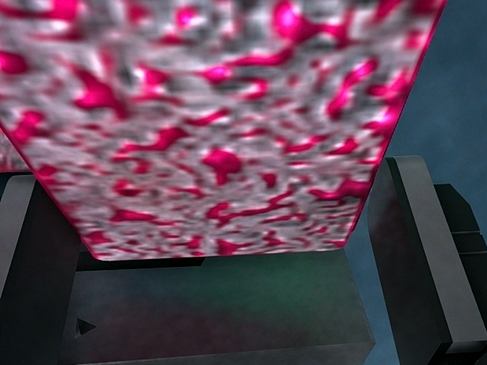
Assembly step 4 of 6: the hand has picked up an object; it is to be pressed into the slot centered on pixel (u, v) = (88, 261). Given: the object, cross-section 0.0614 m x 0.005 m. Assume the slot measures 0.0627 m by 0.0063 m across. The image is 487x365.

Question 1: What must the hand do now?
Swing the object's rear end 10 deg to the right and 15 deg away from the viewer, pivoting on its leading end. Roll it 5 deg anticlockwise, as seen from its rear end. Move the object 0.0341 m to the left and 0.0070 m away from the viewer. Then push it straight in.
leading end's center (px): [227, 248]
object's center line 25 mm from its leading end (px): [221, 199]
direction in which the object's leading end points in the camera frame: [0.01, 0.49, 0.87]
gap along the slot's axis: 0.0131 m
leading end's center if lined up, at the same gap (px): [83, 228]
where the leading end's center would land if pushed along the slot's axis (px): [222, 279]
